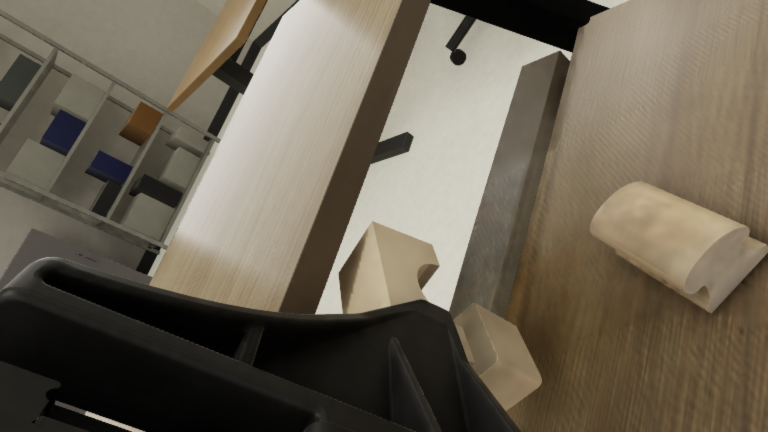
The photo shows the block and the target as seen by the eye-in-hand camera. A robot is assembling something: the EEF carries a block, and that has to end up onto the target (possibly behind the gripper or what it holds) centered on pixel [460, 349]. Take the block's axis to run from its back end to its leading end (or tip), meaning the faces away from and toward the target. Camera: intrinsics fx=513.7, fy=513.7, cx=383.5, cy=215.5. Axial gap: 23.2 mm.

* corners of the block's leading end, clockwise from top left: (432, 244), (475, 362), (426, 416), (397, 292)
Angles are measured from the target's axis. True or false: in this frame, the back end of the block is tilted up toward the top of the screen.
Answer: False
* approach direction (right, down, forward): [0.74, 0.45, 0.50]
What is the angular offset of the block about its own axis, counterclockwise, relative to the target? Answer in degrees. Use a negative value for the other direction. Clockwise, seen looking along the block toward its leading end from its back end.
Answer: 0
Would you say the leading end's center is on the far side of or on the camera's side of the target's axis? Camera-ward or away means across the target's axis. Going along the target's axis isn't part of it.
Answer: camera's side
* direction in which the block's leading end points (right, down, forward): [0.86, 0.34, 0.38]
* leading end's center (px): (429, 322)
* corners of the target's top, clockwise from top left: (427, 340), (473, 300), (500, 360), (446, 402)
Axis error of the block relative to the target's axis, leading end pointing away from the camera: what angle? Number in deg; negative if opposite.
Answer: -9
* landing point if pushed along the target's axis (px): (470, 342)
